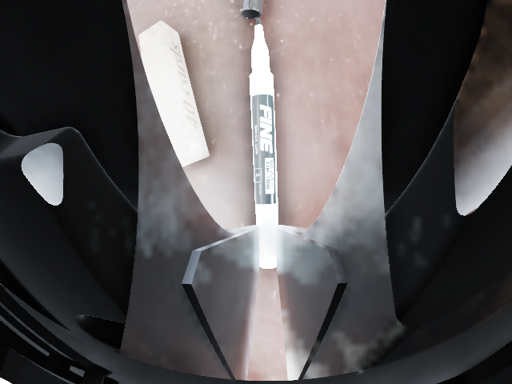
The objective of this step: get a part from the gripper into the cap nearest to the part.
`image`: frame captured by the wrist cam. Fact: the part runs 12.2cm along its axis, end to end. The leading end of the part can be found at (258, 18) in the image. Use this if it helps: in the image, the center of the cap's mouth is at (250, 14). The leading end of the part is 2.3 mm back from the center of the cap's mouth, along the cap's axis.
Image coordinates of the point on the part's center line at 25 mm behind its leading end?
(260, 59)

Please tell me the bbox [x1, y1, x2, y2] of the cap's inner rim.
[242, 9, 259, 18]

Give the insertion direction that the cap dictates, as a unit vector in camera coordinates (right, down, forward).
[0.09, -0.99, -0.12]

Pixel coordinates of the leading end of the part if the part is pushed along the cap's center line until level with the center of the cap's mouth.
(258, 14)

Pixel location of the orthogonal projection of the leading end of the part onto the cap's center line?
(250, 17)

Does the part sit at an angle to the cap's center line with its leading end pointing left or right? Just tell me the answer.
Left

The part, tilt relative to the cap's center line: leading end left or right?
Left

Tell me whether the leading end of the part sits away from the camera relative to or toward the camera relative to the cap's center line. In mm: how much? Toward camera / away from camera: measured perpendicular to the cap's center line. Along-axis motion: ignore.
Toward, 0.3 mm

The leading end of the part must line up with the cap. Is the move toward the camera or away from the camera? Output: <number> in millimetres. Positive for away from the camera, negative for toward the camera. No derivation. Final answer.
0.3

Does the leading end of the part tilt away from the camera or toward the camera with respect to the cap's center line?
Away

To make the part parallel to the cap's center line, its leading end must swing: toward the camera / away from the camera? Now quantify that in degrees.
Toward, 5°
